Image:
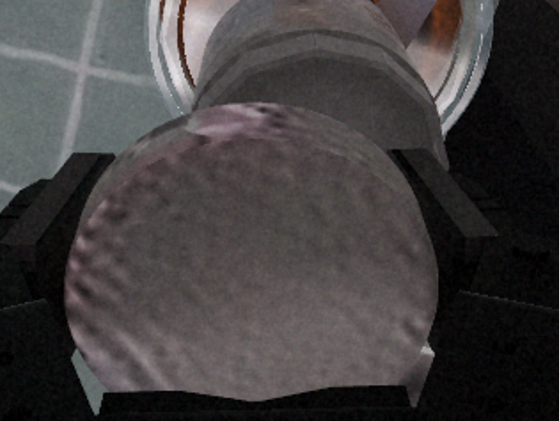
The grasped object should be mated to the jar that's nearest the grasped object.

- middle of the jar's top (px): (317, 171)
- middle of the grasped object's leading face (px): (252, 258)
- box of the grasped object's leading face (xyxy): [76, 102, 425, 393]
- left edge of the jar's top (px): (185, 182)
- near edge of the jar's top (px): (309, 49)
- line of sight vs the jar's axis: 30 degrees
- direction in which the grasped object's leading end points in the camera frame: [-0.04, -0.37, 0.93]
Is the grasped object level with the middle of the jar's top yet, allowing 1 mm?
no
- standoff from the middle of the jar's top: 25 mm
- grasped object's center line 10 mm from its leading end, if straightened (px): (253, 299)
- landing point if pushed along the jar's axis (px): (251, 177)
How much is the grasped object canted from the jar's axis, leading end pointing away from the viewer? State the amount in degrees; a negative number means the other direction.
-1
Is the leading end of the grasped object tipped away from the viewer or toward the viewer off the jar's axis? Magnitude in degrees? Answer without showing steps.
toward, 1 degree
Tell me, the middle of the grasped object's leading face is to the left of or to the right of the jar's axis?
left
